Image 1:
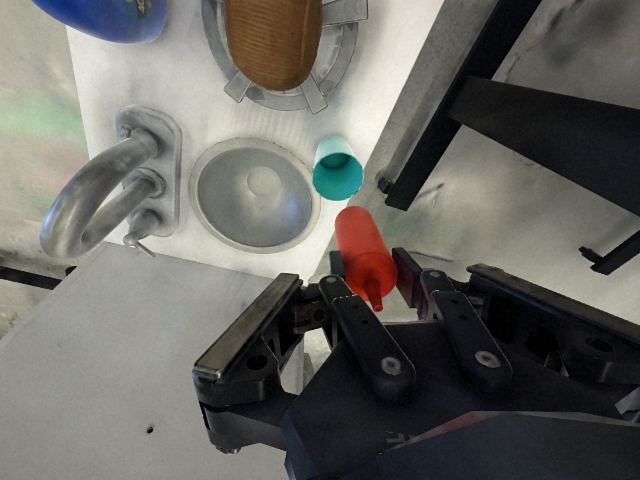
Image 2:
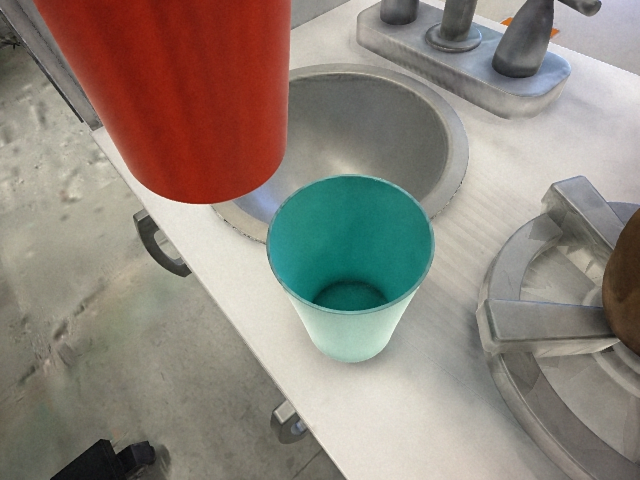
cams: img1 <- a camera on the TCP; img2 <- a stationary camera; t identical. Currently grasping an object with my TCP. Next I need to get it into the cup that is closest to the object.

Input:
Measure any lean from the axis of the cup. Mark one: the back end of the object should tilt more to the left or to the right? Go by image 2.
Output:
left
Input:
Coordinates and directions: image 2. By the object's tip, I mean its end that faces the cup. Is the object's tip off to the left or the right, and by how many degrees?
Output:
The left, 9°
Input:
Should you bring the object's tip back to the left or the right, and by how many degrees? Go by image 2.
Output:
The right, 9°
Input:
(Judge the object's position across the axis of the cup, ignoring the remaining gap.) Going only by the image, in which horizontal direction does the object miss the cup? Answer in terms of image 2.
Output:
Leftward
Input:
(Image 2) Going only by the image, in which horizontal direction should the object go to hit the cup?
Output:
Rightward
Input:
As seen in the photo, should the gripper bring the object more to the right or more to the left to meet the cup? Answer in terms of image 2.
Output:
It should bring it more to the right.
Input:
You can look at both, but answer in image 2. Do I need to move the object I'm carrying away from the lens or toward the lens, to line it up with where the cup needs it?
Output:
I need to move it toward the lens.
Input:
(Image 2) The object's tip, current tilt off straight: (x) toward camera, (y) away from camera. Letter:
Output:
y
